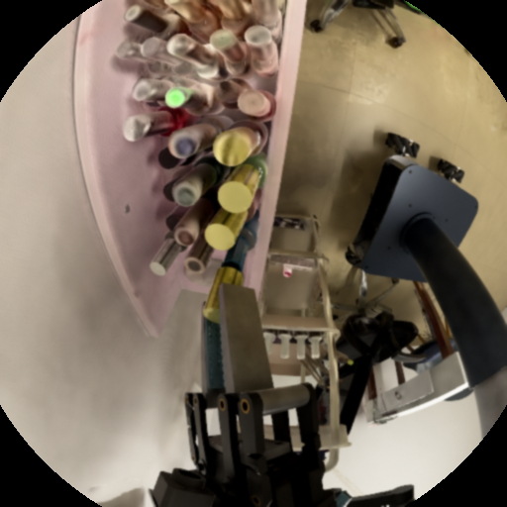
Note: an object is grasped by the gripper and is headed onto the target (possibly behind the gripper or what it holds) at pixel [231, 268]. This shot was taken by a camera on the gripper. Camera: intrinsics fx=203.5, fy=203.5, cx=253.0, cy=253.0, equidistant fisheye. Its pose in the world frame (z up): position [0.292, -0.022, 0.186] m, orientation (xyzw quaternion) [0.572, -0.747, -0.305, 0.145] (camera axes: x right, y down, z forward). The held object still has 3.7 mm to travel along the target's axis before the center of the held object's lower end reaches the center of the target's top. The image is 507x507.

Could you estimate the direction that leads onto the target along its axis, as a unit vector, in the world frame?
[0.00, 0.00, -1.00]
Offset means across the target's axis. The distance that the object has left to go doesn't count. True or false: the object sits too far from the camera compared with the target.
True
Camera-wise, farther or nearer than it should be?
Farther
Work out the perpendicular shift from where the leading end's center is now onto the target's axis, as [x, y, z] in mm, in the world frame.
[4.5, -2.8, 0.0]
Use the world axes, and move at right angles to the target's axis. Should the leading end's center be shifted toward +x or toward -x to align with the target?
+x
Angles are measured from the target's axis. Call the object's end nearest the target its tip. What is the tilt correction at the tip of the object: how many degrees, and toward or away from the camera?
3° away from the camera
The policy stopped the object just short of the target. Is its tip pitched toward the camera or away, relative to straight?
Its tip is pitched toward the camera.
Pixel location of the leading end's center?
[229, 276]
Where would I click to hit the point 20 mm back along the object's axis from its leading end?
[223, 298]
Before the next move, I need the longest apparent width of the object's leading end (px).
28
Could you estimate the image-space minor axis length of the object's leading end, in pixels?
18
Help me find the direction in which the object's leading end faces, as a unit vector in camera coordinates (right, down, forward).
[0.13, -0.66, 0.73]
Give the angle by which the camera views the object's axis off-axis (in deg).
51
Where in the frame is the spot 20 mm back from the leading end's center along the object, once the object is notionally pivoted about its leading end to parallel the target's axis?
[223, 297]
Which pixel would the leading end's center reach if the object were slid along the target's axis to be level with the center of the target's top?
[230, 272]
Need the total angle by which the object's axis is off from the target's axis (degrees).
3
